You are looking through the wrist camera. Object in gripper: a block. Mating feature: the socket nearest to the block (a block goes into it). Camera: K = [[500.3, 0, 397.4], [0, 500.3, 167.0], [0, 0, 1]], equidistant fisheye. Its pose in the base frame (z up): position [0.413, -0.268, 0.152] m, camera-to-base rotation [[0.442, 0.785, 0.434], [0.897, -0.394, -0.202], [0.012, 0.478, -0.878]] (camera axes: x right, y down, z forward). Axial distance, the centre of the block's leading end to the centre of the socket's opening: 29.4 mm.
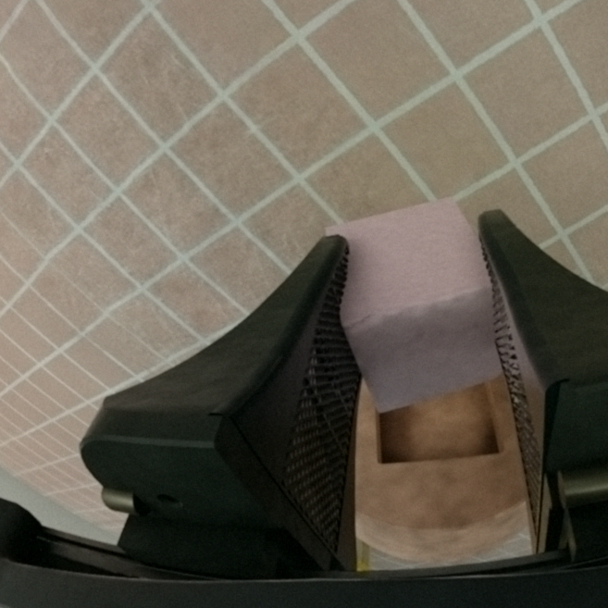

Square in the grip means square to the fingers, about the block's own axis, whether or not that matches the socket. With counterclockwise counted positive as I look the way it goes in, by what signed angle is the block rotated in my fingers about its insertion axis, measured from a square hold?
11°

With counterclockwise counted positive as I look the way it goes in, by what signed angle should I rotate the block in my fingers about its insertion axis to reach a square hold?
-11°

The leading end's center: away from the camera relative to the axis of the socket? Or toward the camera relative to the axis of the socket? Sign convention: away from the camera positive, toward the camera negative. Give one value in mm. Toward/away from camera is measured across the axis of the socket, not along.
0.1
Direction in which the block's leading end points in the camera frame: [0.20, 0.87, 0.45]
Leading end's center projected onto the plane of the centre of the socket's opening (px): (433, 406)
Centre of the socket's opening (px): (433, 406)

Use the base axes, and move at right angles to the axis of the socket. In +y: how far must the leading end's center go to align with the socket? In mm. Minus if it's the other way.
0.2
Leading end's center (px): (427, 345)
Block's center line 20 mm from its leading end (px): (413, 290)

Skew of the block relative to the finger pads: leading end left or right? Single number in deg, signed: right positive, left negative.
1

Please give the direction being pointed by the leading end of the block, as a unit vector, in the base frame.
[0.97, -0.26, 0.02]

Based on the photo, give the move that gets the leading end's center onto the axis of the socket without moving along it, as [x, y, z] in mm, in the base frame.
[0.1, 0.2, 0.1]
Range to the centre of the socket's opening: 15.7 cm
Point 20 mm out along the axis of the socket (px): (430, 367)
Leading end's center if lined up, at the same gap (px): (428, 345)

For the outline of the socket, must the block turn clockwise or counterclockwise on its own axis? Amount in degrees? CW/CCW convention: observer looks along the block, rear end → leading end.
10 degrees clockwise

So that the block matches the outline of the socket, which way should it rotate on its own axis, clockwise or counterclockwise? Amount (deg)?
10 degrees clockwise
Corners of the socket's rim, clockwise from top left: (373, 364), (486, 354), (505, 452), (372, 464)

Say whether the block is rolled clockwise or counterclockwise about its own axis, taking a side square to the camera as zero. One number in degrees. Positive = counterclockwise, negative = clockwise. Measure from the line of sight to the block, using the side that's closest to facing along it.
3

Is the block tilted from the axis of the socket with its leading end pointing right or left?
Right

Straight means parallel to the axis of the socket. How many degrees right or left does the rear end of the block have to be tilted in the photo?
6° right.
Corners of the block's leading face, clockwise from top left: (354, 319), (471, 285), (514, 373), (372, 416)
